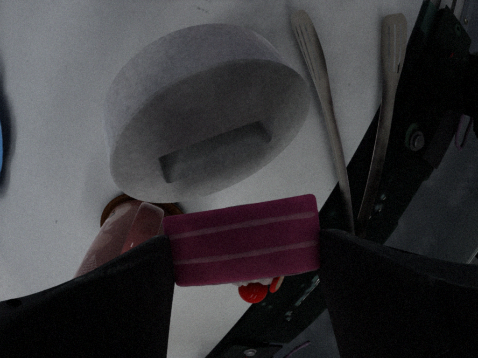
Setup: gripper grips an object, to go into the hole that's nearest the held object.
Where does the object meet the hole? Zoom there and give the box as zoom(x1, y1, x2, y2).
zoom(70, 68, 360, 358)
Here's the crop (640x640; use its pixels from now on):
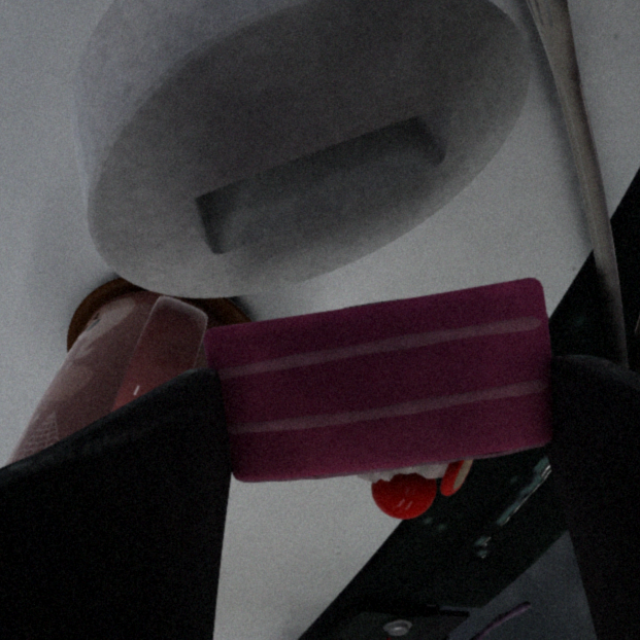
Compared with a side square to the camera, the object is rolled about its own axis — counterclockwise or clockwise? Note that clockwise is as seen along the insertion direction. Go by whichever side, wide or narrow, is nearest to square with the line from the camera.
counterclockwise
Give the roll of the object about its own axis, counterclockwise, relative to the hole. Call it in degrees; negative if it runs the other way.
10
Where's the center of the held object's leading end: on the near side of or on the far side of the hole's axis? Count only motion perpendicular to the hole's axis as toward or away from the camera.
near side
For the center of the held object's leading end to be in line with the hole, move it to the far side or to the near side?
far side
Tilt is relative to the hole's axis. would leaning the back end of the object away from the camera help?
no
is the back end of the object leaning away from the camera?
yes
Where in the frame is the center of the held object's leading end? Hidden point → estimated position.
(377, 303)
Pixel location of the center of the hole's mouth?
(328, 181)
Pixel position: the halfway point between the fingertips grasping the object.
(380, 353)
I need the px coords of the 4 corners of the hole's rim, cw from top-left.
(180, 204), (456, 97), (442, 165), (215, 258)
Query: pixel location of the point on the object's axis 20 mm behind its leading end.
(390, 396)
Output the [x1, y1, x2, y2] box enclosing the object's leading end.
[200, 272, 548, 323]
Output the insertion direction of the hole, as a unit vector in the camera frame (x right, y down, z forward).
[-0.42, -0.83, 0.37]
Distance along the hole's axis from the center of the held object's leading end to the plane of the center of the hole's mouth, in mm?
37 mm
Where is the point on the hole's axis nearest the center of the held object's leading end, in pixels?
(391, 307)
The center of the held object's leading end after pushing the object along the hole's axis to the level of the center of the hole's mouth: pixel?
(312, 169)
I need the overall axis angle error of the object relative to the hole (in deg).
22
